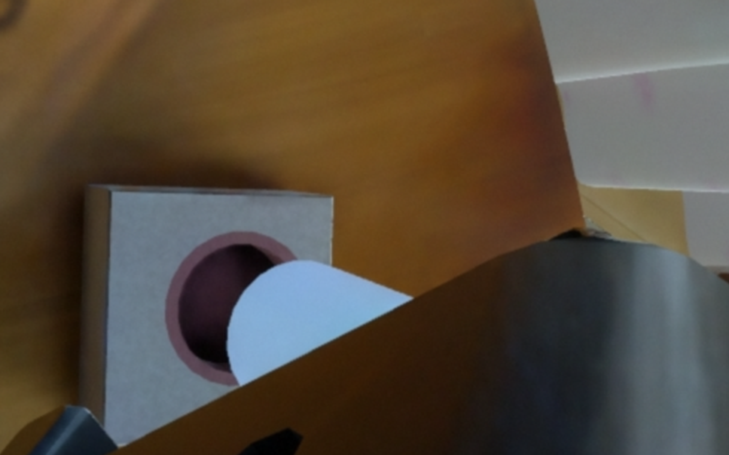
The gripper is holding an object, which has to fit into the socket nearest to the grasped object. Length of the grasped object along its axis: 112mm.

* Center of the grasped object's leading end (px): (297, 335)
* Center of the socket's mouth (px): (240, 308)
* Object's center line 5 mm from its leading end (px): (306, 341)
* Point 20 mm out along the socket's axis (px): (266, 320)
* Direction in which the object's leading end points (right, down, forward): [-0.47, -0.08, 0.88]
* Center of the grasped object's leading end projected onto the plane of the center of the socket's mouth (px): (219, 298)
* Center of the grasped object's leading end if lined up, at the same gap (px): (322, 347)
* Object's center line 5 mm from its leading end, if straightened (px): (306, 339)
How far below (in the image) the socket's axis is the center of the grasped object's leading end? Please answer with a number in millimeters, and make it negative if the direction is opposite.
-2
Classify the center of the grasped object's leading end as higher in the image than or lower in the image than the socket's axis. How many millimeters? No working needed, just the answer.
2 mm higher
